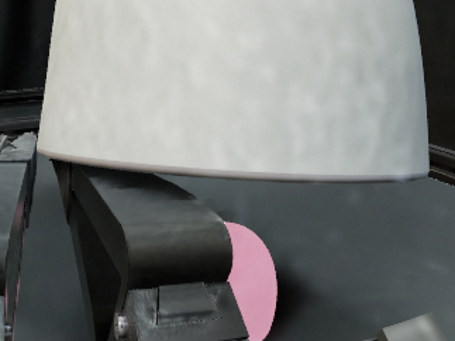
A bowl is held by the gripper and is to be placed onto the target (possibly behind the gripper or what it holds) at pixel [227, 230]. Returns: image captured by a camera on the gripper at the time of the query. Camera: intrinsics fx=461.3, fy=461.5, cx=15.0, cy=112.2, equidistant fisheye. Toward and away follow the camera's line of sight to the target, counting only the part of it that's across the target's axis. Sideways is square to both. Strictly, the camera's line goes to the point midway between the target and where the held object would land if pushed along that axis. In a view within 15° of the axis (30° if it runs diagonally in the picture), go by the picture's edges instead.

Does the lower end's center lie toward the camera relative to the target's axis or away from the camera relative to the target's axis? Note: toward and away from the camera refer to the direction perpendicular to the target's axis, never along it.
toward

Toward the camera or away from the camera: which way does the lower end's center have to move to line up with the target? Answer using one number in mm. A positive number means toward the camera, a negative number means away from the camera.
-2.5

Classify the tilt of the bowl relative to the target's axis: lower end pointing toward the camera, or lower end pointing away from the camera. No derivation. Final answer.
toward

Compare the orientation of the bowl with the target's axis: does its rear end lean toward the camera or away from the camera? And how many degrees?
away, 15°
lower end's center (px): (232, 164)
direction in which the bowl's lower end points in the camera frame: [-0.06, 1.00, -0.03]
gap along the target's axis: 24.1 mm
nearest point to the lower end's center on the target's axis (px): (233, 161)
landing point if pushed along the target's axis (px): (225, 233)
